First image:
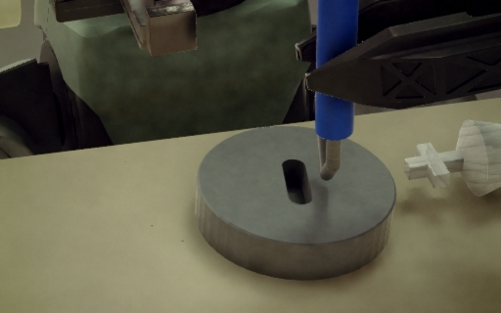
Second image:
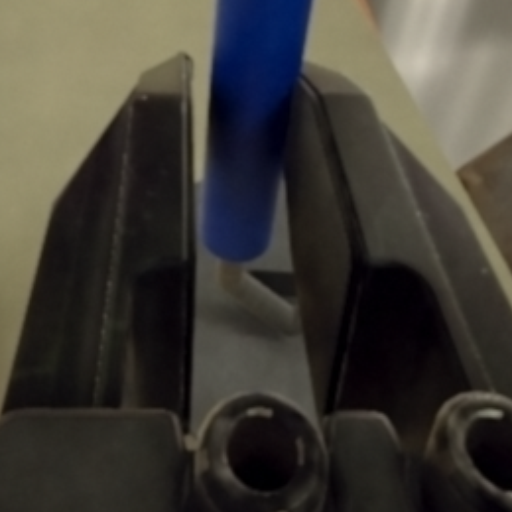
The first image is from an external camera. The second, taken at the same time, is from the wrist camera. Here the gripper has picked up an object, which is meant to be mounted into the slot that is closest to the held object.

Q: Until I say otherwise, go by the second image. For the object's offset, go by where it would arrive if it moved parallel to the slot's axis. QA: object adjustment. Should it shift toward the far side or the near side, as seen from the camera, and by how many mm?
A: Far side, 10.3 mm

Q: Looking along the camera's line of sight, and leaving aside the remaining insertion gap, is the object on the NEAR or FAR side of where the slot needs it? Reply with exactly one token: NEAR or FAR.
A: NEAR

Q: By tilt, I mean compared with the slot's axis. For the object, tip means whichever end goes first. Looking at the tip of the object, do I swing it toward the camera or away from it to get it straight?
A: Away
